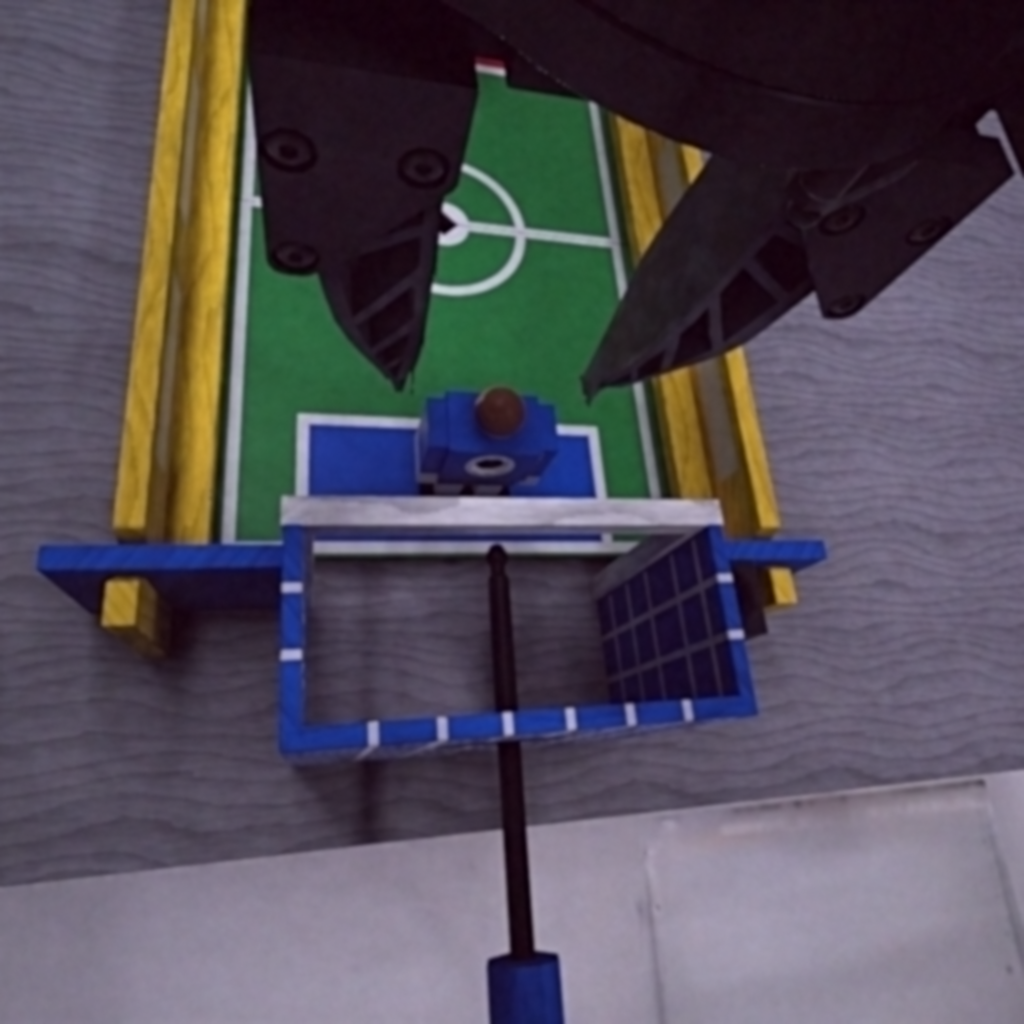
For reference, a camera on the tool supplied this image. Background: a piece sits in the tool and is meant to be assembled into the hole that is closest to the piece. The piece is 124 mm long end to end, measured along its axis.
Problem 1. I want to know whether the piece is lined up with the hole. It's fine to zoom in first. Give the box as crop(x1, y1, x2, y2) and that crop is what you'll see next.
crop(400, 370, 640, 610)
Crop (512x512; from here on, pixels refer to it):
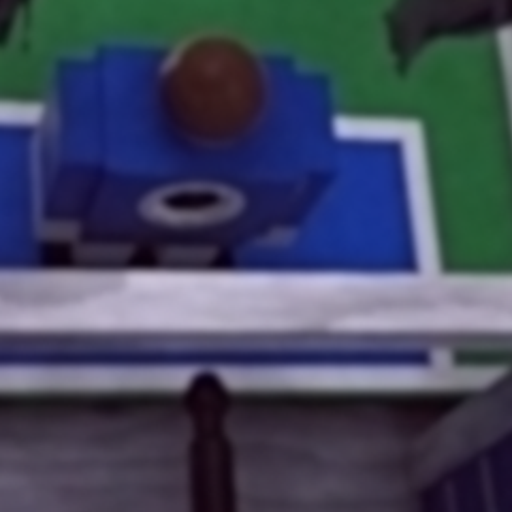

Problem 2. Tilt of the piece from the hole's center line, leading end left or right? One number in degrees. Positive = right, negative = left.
1

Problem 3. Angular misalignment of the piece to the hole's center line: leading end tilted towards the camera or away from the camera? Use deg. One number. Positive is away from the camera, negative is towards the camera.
1

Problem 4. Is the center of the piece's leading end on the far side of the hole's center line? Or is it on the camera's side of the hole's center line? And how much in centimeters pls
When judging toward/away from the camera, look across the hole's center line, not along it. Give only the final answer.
Camera's side, 0.15 cm

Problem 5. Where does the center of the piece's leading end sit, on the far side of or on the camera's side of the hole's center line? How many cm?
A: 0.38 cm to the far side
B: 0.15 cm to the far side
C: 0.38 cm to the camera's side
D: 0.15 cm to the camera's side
D

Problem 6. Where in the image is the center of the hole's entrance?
[191, 205]

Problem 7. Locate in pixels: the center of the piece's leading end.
[205, 372]

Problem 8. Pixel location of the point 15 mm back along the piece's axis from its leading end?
[213, 506]

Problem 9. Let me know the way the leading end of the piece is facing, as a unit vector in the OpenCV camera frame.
[-0.07, -0.93, 0.35]

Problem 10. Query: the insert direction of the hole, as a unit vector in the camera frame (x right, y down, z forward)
[-0.08, -0.94, 0.33]

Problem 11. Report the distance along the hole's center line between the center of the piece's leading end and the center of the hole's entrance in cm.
2.05 cm

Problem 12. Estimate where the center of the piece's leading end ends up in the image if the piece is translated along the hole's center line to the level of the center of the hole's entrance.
[191, 200]

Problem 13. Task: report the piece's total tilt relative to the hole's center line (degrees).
1 degree
